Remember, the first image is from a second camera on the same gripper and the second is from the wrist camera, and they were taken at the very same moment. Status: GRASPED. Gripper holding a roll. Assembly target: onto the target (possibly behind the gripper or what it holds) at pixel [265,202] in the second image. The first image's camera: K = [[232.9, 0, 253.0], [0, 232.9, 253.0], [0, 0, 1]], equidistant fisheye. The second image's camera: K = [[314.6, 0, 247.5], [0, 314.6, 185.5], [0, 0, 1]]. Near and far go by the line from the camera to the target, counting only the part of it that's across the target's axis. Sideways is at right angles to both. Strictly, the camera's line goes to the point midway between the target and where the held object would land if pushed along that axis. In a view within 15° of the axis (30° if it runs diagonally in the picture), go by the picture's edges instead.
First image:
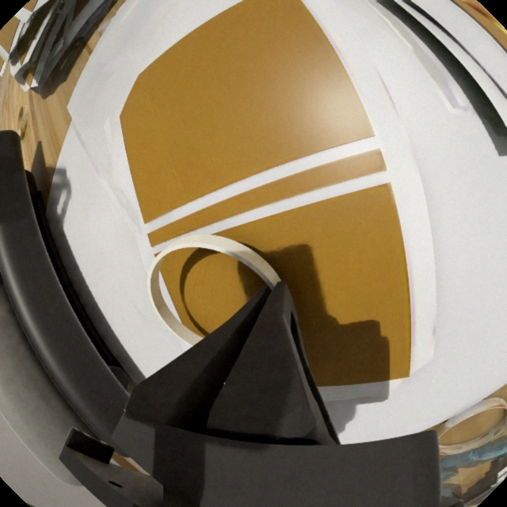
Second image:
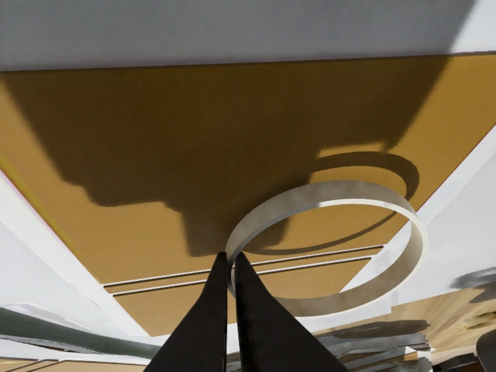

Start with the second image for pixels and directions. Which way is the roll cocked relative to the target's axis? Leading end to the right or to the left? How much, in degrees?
right, 2°

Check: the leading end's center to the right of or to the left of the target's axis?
right

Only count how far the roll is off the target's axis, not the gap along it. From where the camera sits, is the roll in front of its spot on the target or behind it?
behind

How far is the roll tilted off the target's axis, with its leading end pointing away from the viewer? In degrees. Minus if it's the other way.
13

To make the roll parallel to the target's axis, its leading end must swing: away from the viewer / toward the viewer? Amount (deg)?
toward, 13°
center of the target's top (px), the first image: (273, 319)
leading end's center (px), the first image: (216, 301)
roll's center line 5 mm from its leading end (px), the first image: (213, 306)
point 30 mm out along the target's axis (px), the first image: (253, 351)
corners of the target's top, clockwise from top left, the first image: (151, 254), (391, 181), (410, 378), (210, 380)
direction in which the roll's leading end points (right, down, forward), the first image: [0.24, -0.45, 0.86]
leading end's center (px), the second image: (319, 252)
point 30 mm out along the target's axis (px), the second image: (282, 277)
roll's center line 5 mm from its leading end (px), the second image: (322, 262)
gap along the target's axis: 13.5 mm
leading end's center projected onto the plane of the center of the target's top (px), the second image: (310, 224)
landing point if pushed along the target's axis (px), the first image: (227, 291)

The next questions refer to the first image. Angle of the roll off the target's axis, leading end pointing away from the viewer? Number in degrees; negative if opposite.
-3
